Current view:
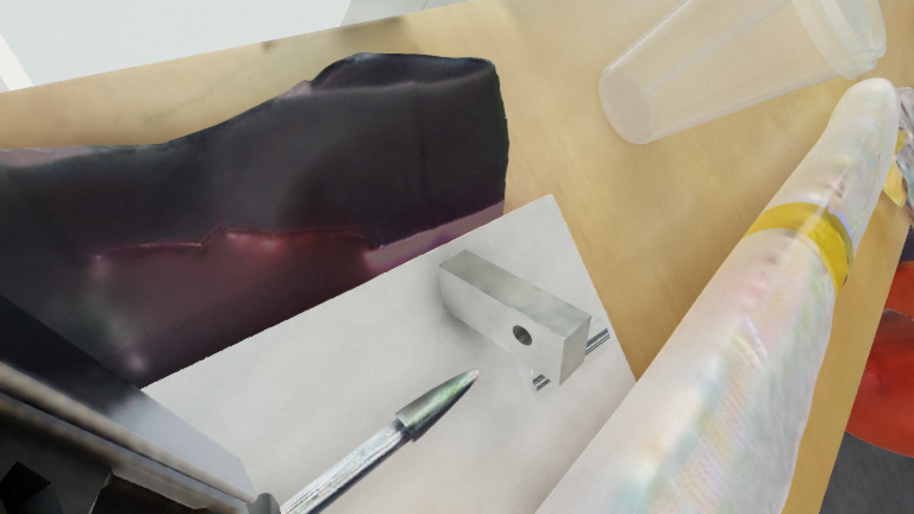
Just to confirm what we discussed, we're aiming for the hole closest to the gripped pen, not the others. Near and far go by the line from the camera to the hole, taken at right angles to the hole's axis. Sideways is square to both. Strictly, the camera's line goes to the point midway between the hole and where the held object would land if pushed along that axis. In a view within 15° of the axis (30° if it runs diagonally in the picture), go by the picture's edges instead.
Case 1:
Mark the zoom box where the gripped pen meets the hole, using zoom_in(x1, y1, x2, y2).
zoom_in(410, 280, 590, 460)
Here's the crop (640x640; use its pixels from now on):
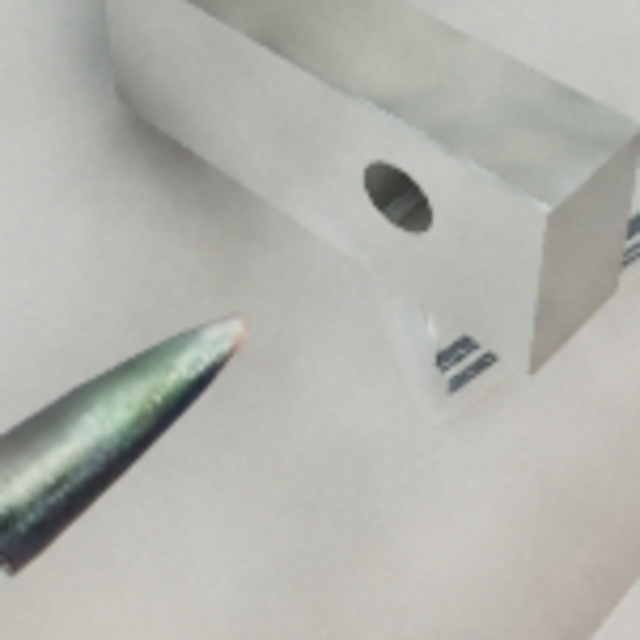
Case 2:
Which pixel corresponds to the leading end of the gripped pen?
(241, 322)
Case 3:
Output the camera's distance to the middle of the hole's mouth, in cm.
14.9 cm
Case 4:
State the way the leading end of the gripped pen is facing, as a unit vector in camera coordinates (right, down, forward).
[0.77, -0.48, 0.42]
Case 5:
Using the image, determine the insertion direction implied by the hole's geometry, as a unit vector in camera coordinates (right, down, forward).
[0.72, -0.43, 0.54]
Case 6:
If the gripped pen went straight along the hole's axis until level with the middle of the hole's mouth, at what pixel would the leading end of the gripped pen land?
(378, 208)
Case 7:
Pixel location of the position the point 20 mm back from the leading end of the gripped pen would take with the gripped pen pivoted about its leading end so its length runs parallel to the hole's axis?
(76, 459)
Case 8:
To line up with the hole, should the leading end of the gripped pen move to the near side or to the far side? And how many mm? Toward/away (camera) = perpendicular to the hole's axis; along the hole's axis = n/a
Near side, 3.7 mm
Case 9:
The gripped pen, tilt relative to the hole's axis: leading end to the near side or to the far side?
Near side
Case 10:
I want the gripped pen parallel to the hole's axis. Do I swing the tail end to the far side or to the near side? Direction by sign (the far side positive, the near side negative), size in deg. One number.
-8
